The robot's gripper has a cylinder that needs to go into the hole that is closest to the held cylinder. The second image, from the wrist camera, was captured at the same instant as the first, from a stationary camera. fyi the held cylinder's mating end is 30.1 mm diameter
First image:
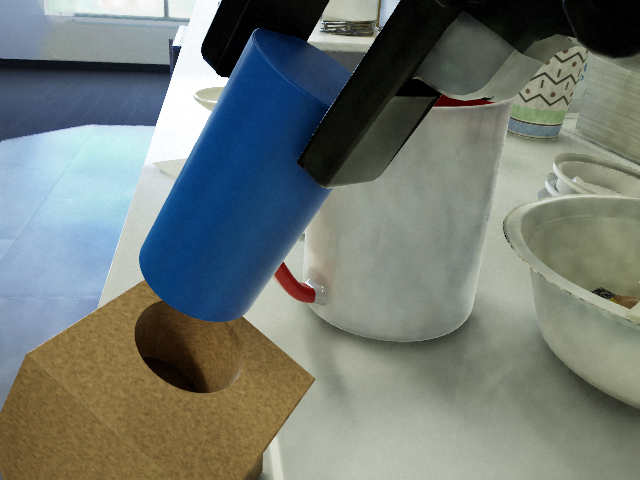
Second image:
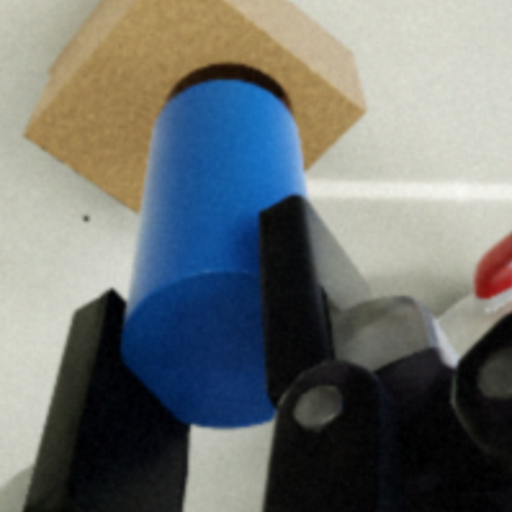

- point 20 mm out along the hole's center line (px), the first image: (223, 296)
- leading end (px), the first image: (198, 275)
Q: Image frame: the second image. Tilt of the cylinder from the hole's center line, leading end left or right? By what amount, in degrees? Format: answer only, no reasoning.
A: left, 1°
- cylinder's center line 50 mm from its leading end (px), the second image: (224, 316)
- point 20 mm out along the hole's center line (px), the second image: (225, 170)
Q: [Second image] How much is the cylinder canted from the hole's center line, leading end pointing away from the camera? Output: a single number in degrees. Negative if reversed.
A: 0
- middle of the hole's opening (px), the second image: (227, 125)
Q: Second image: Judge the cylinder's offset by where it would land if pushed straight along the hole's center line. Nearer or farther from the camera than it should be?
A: nearer
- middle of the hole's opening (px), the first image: (191, 343)
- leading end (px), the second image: (225, 146)
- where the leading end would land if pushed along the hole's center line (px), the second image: (227, 90)
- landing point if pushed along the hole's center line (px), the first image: (159, 337)
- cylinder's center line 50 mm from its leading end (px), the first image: (301, 108)
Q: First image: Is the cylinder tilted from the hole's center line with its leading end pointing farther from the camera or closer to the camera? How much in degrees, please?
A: closer, 1°
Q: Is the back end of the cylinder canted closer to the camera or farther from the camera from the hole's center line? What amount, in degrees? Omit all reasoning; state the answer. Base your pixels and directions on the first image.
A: farther, 1°
